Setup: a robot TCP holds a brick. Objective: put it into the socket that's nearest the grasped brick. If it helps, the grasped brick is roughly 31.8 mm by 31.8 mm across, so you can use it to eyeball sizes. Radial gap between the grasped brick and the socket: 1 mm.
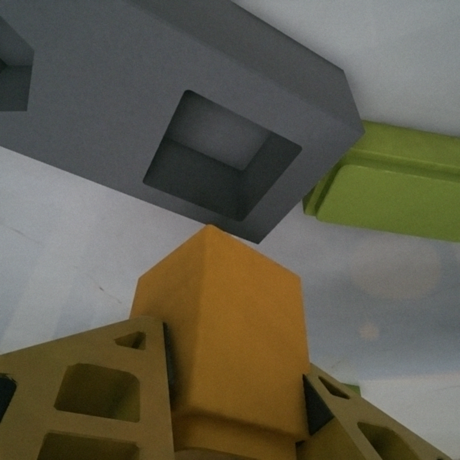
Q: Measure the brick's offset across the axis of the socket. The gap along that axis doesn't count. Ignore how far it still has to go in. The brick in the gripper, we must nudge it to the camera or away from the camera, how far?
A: To the camera, 17.7 mm.

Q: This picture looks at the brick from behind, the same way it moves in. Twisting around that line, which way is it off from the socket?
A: Clockwise.

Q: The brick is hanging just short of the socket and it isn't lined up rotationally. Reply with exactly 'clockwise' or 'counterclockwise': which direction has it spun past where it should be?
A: clockwise

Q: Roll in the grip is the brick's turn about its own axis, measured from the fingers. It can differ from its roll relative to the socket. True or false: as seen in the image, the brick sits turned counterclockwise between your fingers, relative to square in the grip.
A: False

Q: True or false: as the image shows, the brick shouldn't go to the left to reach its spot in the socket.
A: False
